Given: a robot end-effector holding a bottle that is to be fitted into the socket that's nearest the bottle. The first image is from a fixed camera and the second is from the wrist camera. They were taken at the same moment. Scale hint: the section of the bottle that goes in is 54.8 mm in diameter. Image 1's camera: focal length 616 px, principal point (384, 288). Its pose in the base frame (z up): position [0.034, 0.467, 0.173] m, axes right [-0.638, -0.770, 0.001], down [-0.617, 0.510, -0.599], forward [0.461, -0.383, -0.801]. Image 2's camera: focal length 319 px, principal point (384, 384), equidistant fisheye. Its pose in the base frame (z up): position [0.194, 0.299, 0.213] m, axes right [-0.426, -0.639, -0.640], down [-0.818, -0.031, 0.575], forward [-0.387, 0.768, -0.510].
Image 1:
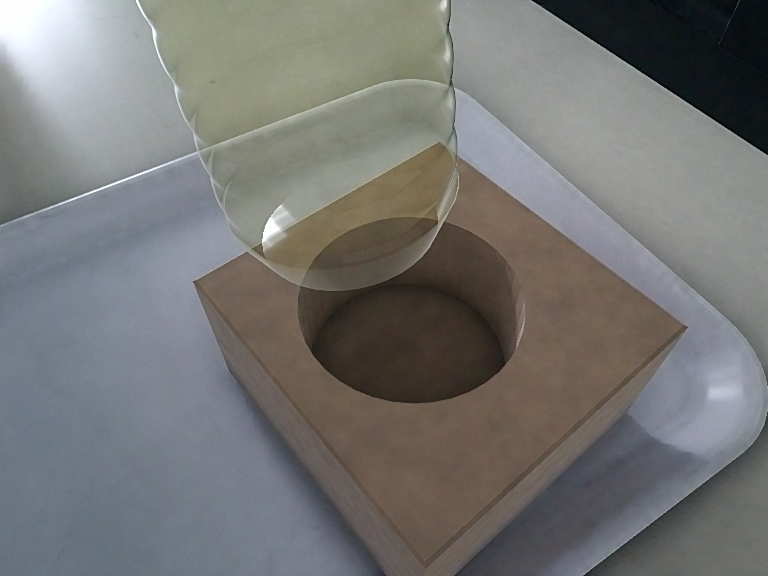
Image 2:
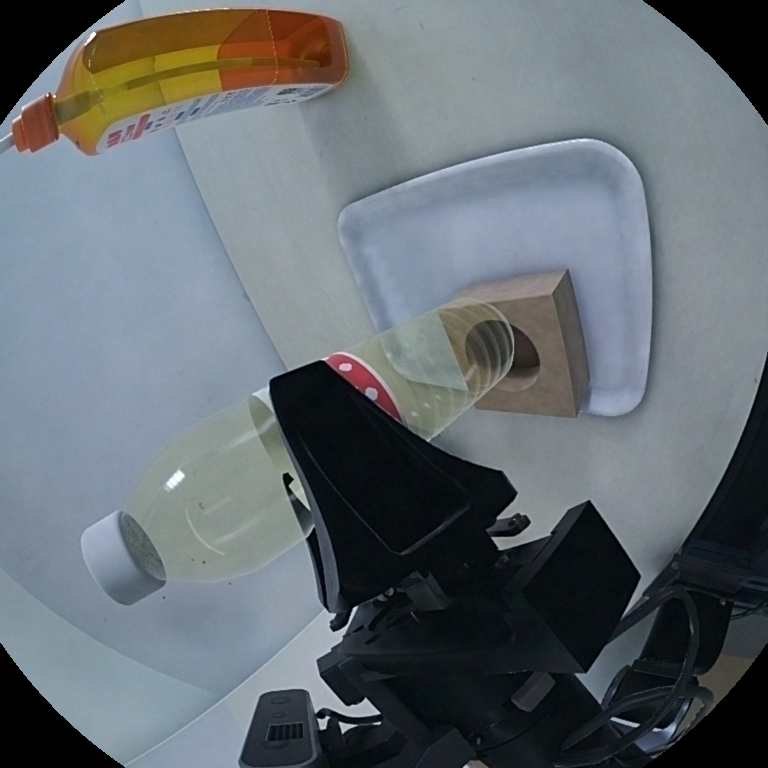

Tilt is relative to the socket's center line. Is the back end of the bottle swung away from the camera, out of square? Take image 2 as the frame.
No

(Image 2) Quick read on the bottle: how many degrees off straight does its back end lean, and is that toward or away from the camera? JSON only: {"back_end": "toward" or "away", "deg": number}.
{"back_end": "toward", "deg": 5}

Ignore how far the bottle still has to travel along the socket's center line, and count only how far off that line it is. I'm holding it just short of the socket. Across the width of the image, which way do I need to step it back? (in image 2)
To the right.

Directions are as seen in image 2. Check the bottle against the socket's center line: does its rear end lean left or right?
Left

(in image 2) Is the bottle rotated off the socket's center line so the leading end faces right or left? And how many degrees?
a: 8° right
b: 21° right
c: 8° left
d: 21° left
a

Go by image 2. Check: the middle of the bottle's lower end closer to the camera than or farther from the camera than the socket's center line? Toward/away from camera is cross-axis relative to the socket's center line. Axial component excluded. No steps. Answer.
Closer

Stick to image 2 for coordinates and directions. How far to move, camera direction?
12.1 mm away from the camera.
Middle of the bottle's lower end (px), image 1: (349, 226)
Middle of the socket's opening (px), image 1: (411, 299)
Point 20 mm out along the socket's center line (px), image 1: (414, 246)
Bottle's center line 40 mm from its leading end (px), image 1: (316, 75)
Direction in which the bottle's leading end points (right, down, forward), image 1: [0.12, 0.68, 0.72]
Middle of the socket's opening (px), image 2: (501, 357)
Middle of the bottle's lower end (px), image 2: (482, 336)
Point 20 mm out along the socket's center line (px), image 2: (488, 374)
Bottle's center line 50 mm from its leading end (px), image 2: (432, 368)
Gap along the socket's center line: 9.9 mm
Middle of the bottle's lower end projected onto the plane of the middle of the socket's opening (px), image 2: (489, 329)
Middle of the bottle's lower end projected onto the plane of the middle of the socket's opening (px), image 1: (351, 251)
